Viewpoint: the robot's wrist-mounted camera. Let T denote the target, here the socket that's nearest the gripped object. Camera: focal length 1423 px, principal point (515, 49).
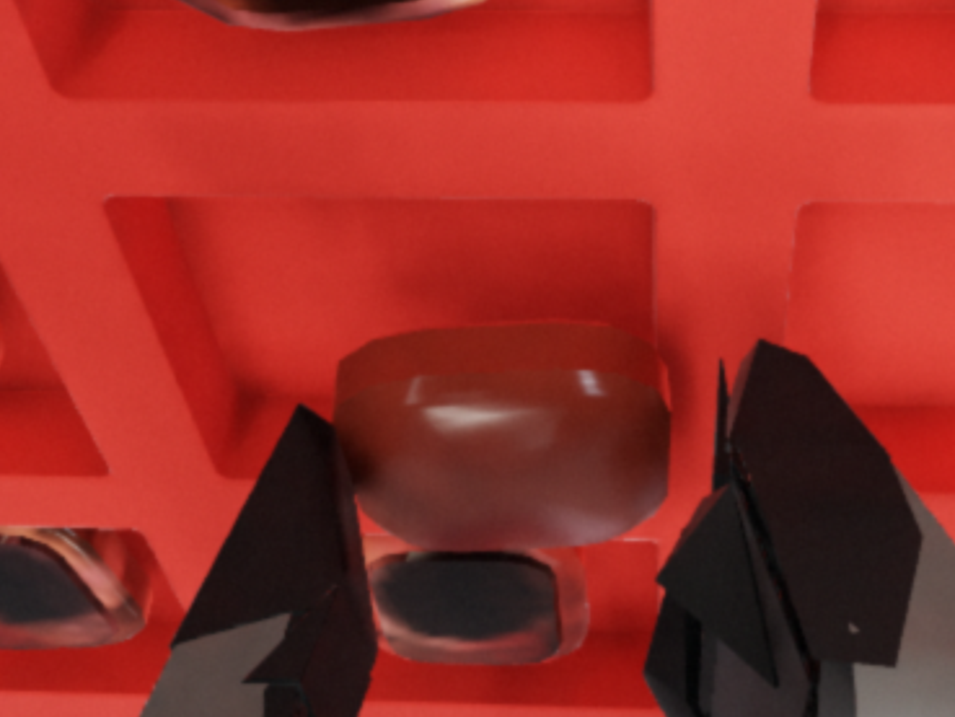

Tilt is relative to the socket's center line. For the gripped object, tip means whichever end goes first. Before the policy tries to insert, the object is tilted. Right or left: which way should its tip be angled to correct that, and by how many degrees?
Right, 4 degrees
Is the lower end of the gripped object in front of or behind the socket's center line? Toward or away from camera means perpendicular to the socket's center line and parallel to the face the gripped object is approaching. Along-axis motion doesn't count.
behind
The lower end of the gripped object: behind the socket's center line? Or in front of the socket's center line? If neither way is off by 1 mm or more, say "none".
behind
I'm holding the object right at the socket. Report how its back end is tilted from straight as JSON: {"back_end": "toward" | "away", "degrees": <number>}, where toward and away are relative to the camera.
{"back_end": "away", "degrees": 6}
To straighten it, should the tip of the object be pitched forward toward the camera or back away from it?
The tip should be pitched back away from the camera.
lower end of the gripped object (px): (506, 400)
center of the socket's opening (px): (408, 359)
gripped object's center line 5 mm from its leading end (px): (507, 445)
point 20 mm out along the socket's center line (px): (388, 540)
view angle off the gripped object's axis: 64°
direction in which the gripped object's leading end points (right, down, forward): [-0.02, -0.77, 0.64]
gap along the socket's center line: 3 mm
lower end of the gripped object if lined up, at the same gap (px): (406, 382)
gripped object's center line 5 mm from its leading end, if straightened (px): (503, 443)
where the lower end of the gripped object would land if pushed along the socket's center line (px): (507, 377)
